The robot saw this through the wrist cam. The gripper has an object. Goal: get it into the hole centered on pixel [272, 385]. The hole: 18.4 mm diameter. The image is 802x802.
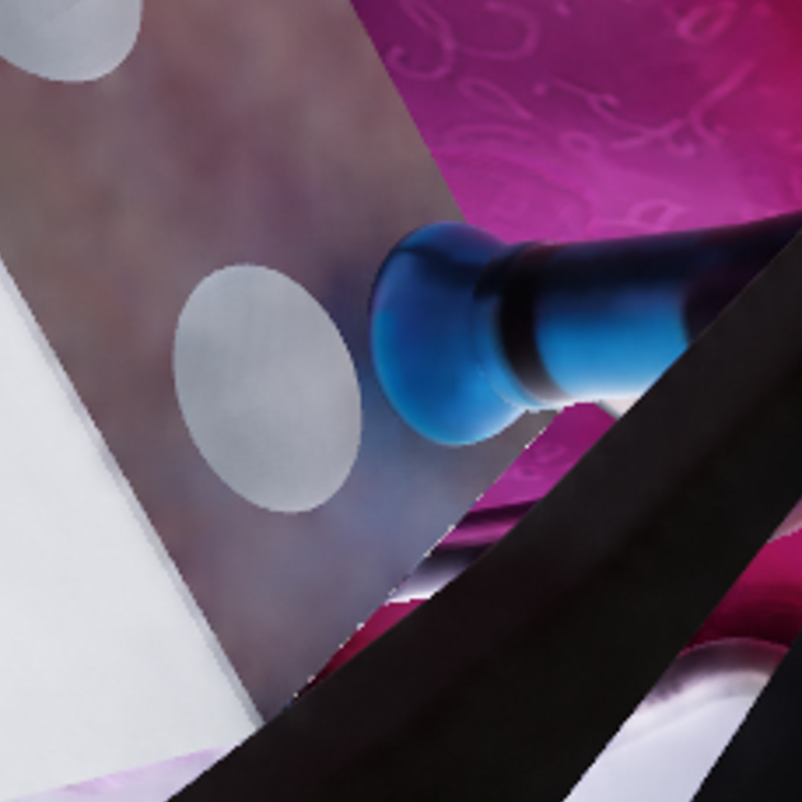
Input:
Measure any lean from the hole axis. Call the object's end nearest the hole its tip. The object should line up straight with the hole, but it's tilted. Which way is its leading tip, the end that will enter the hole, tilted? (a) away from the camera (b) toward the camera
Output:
a
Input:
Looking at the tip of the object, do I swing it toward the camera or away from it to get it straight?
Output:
Toward
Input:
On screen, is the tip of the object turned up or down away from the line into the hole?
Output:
up
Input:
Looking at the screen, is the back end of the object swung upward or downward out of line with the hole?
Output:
downward
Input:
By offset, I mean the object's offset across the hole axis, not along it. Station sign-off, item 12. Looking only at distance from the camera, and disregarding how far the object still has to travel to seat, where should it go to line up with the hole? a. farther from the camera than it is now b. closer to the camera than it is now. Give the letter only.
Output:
b
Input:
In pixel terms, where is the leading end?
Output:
[446, 333]
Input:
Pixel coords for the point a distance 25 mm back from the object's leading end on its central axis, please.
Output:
[693, 310]
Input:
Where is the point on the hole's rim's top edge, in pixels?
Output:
[227, 267]
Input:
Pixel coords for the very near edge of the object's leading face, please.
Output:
[363, 361]
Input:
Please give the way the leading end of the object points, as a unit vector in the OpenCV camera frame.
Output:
[-0.75, 0.13, 0.65]
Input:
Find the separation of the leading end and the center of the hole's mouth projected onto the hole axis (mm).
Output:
4.4 mm
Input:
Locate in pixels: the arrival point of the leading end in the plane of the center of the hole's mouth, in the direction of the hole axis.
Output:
[405, 349]
